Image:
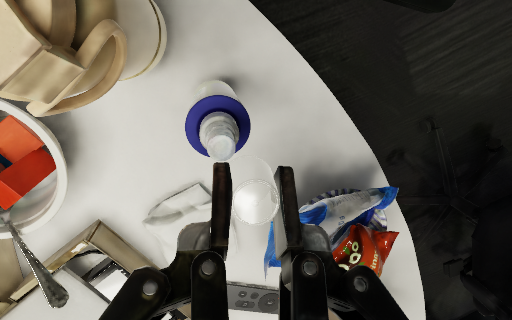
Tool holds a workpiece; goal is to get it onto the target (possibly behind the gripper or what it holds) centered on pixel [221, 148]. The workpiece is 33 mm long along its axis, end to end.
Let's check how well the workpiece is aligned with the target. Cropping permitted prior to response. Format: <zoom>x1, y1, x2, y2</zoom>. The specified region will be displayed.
<zoom>170, 90, 330, 250</zoom>
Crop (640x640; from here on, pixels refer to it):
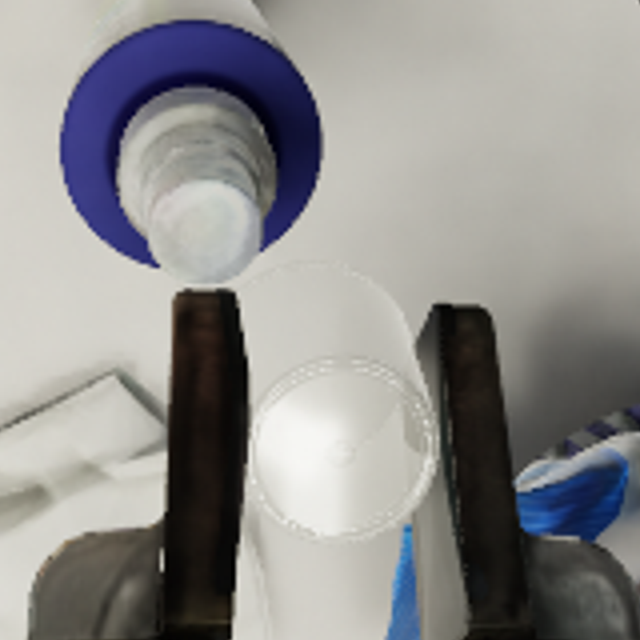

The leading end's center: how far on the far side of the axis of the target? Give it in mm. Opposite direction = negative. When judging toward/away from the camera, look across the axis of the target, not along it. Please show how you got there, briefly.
Leading end at (309, 363), target at (206, 234)
Gap along the axis ≈ 32.8 mm
Pushed straight on, it lands at (281, 277)
Its miss has a component of 60.3 px to the far side
Scale that way ≈ 6.11 px/mm
Offset = 60.3 / 6.11 = 9.9 mm
=> 9.9

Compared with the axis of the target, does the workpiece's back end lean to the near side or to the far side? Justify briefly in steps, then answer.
Leading end at (309, 363)
30 mm back along its center line: (337, 443)
If it were straight, that would be at (347, 477)
The difference has a component of 34.0 px to the near side
At about 8.26 px/mm, that's 34.0 / 8.26 = 4.1 mm
Its back end leans asin(4.1 / 30) = 8° that way, so its leading end points to the far side
=> near side
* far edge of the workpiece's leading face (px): (333, 458)
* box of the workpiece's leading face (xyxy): [204, 260, 413, 461]
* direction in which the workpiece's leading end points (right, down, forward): [-0.13, -0.21, 0.97]
